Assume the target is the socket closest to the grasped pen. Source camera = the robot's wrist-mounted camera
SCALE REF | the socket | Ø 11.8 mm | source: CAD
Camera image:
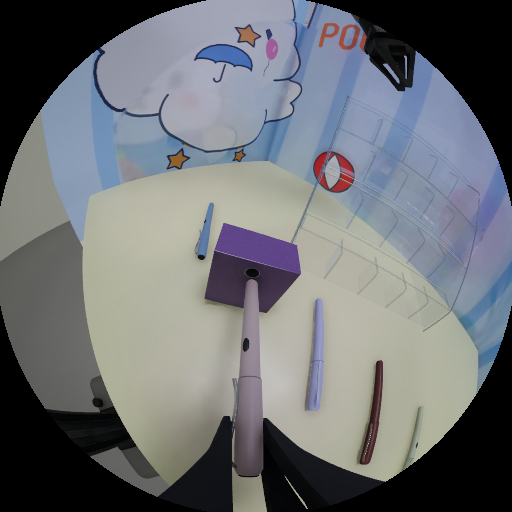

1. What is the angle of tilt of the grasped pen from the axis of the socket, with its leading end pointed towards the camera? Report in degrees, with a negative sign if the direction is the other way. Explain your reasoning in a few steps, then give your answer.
If it were straight, the grasped pen would be seen about 54° from end-on
It's seen about 41° from end-on
Its back end leans 54 - 41 = 13° nearer to the camera, so its leading end points further from the camera
Final answer: -13

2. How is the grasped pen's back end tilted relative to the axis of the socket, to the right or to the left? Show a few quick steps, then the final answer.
Leading end at (251, 282)
50 mm back along its center line: (250, 330)
If it were straight, that would be at (246, 337)
The difference has a component of 3.1 px to the right
At about 1.45 px/mm, that's 3.1 / 1.45 = 2.1 mm
Its back end leans asin(2.1 / 50) = 2° that way, so its leading end points to the left
Final answer: Right

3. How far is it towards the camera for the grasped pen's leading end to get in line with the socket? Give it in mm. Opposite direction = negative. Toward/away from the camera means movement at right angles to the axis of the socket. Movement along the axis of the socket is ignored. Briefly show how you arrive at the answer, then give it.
Leading end at (251, 282), socket at (252, 272)
Gap along the axis ≈ 3.1 mm
Pushed straight in, it lands at (252, 279)
Its miss has a component of 6.8 px further from the camera
Scale that way ≈ 0.71 px/mm
Offset = 6.8 / 0.71 = 9.6 mm
Final answer: +9.6

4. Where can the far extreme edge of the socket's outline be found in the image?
(251, 277)
